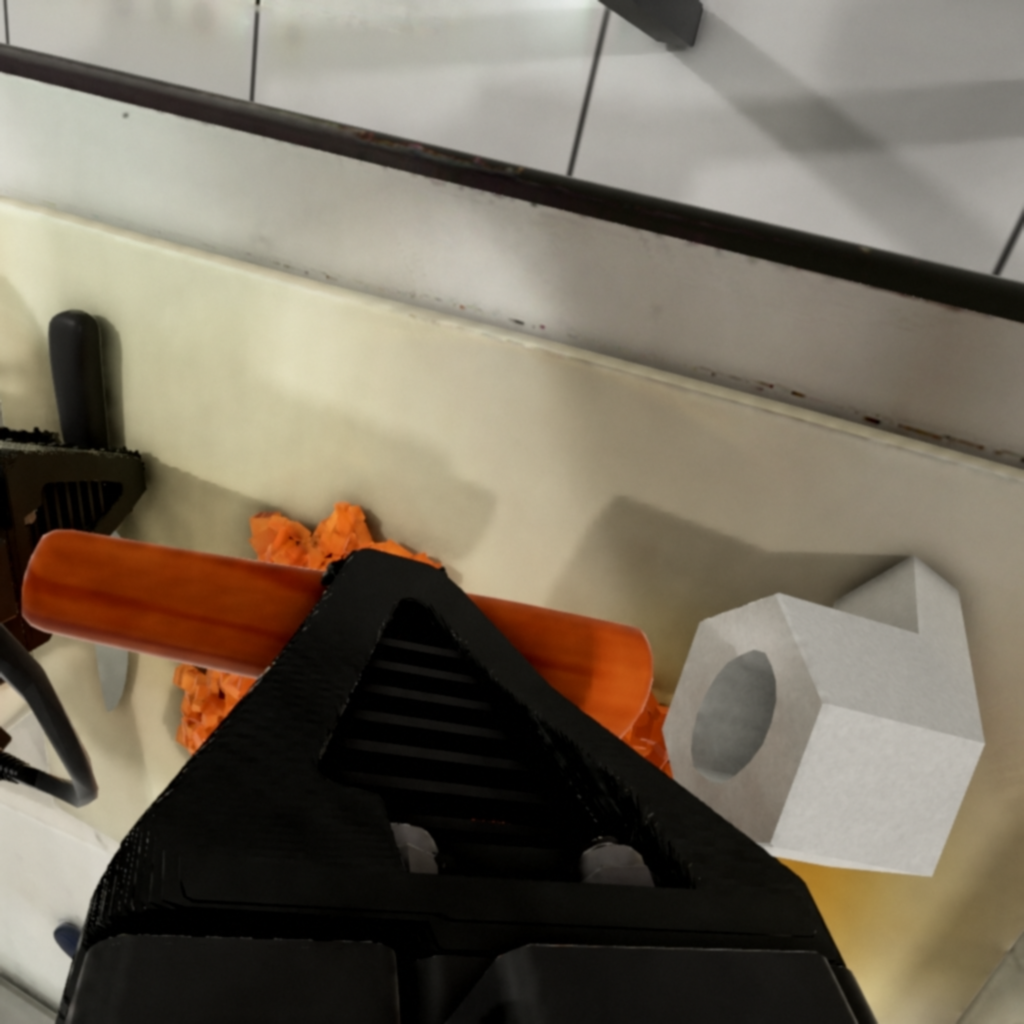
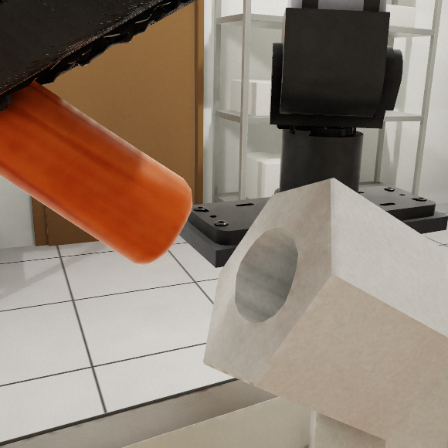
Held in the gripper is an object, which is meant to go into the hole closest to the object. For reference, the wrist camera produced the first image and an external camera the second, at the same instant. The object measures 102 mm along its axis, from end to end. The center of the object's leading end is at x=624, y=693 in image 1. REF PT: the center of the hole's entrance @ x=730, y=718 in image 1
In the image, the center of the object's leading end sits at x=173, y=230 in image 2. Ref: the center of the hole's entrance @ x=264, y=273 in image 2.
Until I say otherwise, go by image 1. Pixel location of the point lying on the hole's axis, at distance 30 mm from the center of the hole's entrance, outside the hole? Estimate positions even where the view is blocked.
x=595, y=686
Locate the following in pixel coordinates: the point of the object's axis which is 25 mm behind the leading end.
x=507, y=669
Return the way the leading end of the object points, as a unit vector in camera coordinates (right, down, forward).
[0.89, 0.25, 0.37]
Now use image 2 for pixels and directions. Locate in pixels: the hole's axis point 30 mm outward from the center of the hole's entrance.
x=146, y=212
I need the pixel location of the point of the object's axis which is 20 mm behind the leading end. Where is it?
x=89, y=174
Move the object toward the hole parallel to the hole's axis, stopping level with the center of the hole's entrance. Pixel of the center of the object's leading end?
x=263, y=276
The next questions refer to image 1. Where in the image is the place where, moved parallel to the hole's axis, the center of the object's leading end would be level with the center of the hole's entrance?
x=728, y=717
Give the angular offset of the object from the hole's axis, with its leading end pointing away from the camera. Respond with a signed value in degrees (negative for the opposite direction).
+6
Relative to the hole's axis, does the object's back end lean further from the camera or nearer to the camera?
nearer
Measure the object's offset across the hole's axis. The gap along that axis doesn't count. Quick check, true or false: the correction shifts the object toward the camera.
True
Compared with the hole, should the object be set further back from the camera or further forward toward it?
Further forward
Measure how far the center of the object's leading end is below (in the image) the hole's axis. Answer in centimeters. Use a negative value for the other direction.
0.0
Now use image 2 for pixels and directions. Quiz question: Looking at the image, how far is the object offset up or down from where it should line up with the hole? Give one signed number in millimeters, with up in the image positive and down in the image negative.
-1 mm
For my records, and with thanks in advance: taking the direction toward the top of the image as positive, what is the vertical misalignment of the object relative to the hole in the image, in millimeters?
-1 mm
